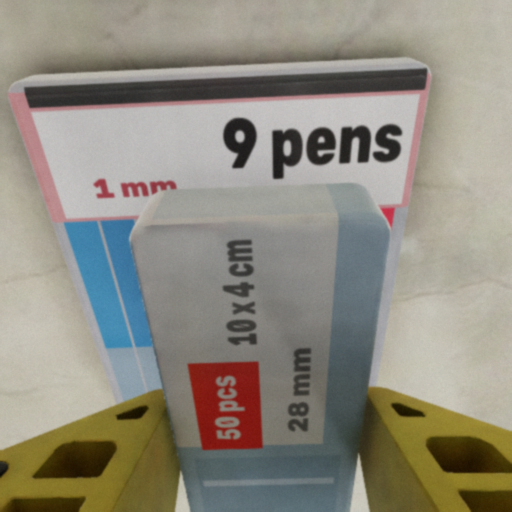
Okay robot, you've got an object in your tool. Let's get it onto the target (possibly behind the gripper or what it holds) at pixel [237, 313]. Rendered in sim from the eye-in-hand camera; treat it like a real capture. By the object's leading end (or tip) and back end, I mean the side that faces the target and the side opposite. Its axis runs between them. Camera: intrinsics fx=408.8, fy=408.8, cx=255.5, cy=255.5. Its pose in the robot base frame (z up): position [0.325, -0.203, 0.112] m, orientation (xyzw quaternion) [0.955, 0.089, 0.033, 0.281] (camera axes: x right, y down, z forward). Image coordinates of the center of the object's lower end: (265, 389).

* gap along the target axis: 36.1 mm
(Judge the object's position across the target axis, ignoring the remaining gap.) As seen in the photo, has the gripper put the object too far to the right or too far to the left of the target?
It has put it too far to the right.
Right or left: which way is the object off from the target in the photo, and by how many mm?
Right, 7.6 mm
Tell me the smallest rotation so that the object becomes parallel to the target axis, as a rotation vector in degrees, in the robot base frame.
[2, 1, 0]
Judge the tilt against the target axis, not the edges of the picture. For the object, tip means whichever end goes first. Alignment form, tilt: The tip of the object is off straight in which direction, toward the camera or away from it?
The tip is off straight by 2° away from the camera.
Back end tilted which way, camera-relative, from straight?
Toward the camera.
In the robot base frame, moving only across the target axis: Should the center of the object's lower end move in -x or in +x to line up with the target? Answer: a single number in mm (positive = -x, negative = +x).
5.9
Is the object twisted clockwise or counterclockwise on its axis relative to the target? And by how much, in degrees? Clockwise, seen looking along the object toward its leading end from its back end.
0°
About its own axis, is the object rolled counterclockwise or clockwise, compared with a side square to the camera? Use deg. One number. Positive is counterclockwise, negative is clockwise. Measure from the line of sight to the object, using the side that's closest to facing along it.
0
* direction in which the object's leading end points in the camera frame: [0.00, -0.52, 0.86]
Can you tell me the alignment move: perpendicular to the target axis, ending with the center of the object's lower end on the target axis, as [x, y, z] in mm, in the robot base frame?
[-5.9, -9.7, 0.0]
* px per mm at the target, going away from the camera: 2.4
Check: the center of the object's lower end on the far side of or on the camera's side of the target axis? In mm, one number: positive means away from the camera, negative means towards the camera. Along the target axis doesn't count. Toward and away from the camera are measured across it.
-8.5
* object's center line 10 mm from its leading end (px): (267, 427)
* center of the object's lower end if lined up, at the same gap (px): (233, 413)
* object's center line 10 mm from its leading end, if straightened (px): (267, 428)
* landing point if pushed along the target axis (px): (261, 292)
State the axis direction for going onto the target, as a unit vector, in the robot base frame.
[0.00, 0.00, -1.00]
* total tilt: 2°
